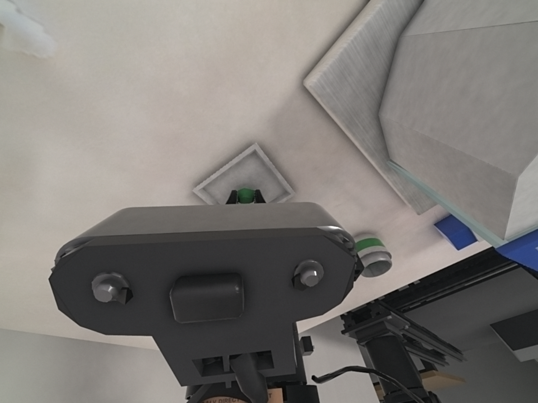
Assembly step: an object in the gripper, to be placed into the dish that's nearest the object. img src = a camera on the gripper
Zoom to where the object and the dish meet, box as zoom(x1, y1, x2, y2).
zoom(170, 120, 320, 270)
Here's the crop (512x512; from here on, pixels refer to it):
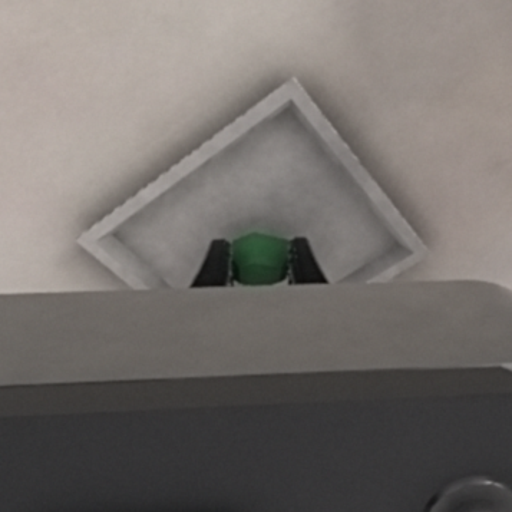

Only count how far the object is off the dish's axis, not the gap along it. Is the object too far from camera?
No

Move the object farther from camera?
Yes

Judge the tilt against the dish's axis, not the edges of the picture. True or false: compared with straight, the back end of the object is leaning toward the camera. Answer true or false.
false

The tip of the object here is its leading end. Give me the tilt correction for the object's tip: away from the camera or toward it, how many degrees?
Away from the camera, 5°
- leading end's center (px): x=259, y=248
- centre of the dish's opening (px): x=259, y=247
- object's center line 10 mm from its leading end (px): x=259, y=269
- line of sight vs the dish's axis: 35°
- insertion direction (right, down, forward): [-0.09, -0.60, 0.79]
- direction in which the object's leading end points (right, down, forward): [-0.09, -0.67, 0.74]

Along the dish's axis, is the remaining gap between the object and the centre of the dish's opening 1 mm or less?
no
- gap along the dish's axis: 5 mm
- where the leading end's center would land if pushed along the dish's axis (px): x=259, y=239
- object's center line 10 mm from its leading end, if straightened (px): x=259, y=267
